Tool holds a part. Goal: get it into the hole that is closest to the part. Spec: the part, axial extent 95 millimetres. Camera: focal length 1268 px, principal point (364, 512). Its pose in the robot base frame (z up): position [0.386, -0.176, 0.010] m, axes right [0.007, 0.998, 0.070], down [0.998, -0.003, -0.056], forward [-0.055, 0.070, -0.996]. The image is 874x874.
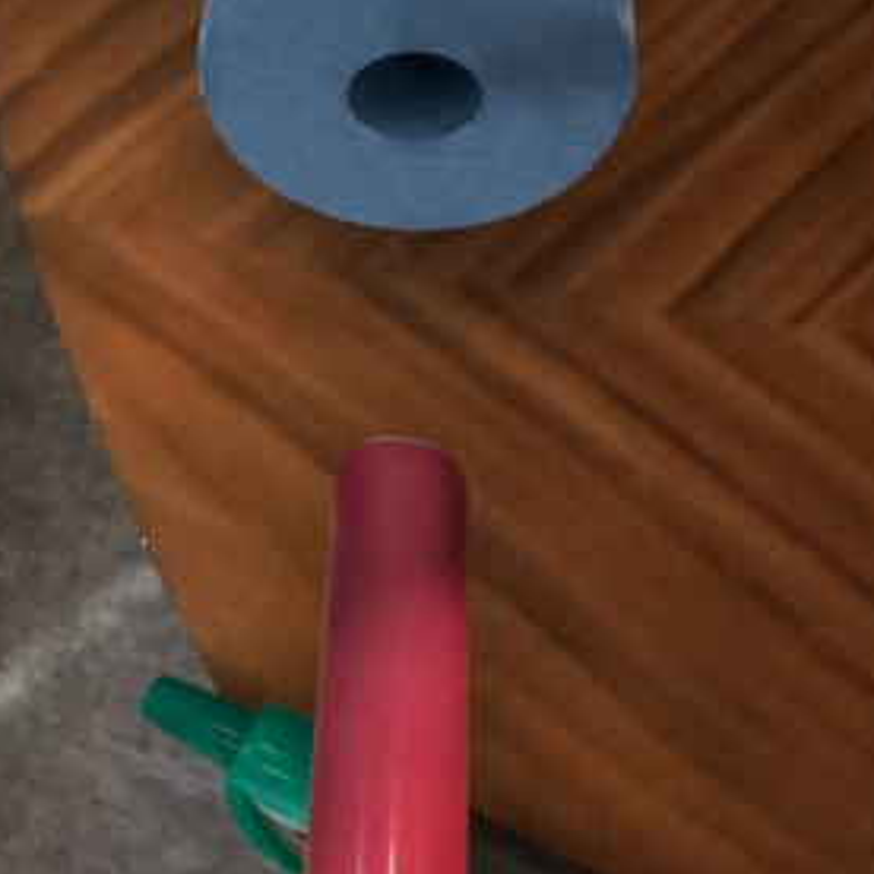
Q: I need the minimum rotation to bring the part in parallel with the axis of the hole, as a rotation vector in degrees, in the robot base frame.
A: [0, -5, 0]
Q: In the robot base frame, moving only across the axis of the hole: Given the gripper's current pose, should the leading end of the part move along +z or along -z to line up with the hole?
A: +z
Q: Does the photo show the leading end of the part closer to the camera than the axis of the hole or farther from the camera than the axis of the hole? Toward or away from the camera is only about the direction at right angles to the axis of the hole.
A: farther
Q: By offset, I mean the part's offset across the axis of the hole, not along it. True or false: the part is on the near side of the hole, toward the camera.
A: False
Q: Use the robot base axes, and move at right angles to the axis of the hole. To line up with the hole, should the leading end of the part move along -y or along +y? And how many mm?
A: -y, 0.3 mm
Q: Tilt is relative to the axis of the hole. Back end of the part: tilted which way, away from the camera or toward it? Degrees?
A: Away from the camera, 5°
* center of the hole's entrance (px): (414, 97)
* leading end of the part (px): (402, 444)
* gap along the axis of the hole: 30.5 mm
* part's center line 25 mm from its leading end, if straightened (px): (387, 788)
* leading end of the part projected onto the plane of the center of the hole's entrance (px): (415, 117)
